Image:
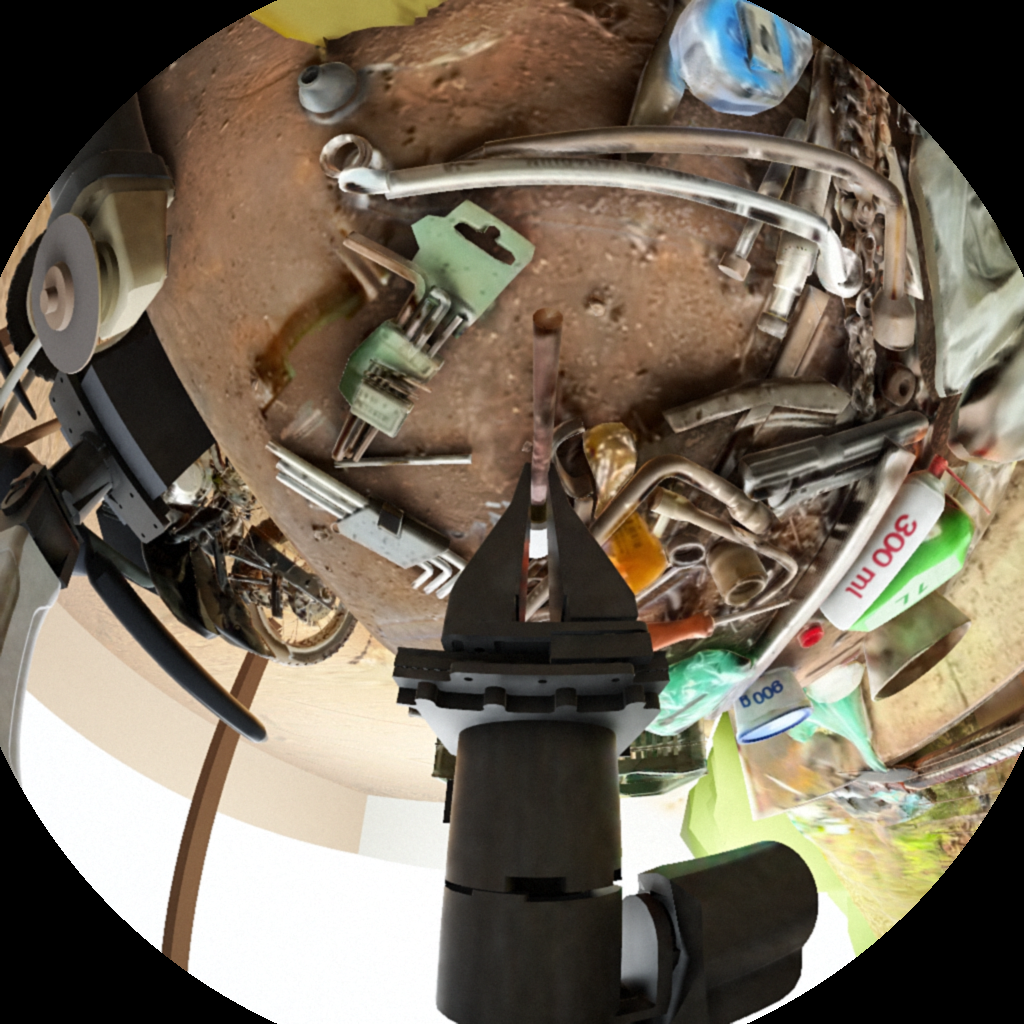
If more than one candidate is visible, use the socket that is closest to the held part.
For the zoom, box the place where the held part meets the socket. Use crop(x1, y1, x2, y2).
crop(480, 430, 580, 530)
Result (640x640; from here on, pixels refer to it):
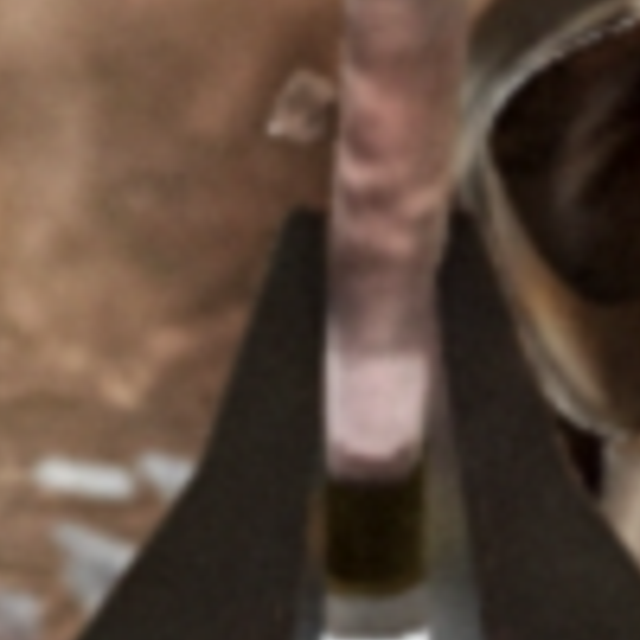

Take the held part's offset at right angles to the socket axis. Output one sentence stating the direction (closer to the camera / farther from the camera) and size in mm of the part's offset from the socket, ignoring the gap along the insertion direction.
The part is 4.7 mm farther from the camera.

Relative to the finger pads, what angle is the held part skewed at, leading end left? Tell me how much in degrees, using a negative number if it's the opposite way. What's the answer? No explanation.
0

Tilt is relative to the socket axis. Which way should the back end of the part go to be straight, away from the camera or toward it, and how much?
Away from the camera, 4 degrees.

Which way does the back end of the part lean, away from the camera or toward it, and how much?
Toward the camera, 4 degrees.

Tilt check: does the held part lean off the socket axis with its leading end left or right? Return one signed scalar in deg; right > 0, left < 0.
0

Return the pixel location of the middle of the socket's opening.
[365, 509]

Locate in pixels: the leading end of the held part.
[369, 445]

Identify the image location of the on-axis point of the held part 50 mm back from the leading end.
[389, 134]

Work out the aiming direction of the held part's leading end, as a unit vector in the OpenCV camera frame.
[0.04, 0.34, 0.94]

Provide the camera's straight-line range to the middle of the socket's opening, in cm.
19.4 cm

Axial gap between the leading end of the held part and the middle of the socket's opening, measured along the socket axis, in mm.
1.6 mm

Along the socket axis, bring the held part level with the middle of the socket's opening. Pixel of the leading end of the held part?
[369, 454]

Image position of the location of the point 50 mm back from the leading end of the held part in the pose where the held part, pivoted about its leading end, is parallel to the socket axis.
[385, 88]
